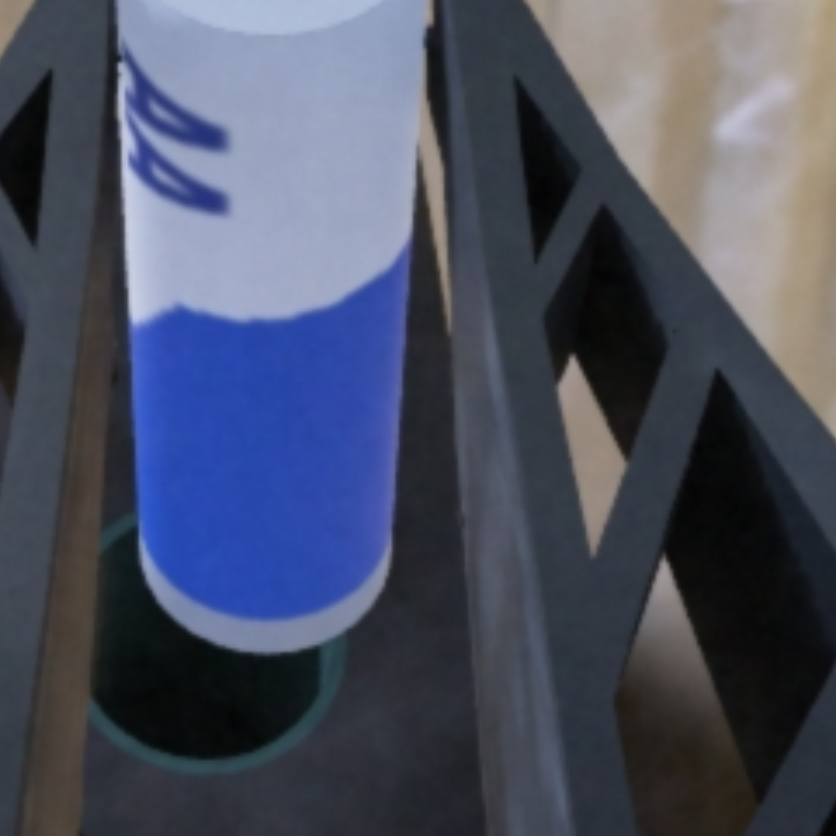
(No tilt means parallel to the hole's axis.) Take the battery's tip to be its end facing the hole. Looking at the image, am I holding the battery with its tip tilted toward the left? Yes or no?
No
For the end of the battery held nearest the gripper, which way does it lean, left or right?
left
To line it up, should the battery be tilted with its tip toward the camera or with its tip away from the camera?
Tilt it 9° with its tip away from the camera.
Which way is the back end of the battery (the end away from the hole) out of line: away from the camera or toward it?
Away from the camera
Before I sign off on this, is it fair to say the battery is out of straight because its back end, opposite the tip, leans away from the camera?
Yes
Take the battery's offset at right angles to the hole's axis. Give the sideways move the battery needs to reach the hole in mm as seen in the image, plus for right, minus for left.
-2.7 mm
